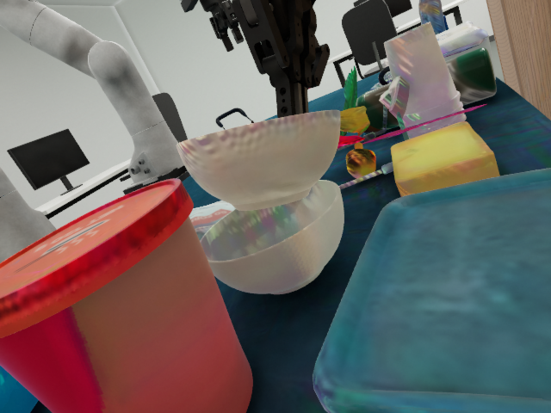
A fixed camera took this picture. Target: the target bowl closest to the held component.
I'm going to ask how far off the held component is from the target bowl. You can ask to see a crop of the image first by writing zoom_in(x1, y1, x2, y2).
zoom_in(170, 40, 470, 340)
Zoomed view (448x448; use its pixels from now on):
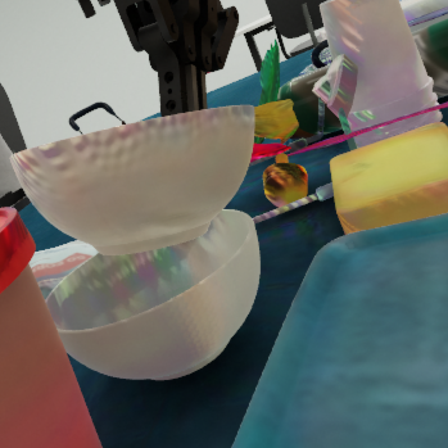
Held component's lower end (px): (153, 242)
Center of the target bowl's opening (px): (142, 264)
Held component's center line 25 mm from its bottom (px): (142, 194)
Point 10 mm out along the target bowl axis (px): (134, 247)
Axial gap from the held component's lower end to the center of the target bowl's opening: 9 mm
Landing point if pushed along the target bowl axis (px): (161, 258)
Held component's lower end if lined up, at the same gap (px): (135, 249)
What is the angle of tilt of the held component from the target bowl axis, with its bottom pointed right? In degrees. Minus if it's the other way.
-13
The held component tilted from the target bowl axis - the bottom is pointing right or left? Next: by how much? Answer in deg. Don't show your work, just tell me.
13° left
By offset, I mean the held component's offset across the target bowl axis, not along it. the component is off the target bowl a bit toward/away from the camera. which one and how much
toward, 4 mm
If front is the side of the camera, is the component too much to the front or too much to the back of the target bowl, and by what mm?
Too much to the front, 4 mm.
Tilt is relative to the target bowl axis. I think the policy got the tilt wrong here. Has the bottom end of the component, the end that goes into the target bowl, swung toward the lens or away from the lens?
toward
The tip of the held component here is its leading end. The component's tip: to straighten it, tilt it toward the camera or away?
Away, by 10°.
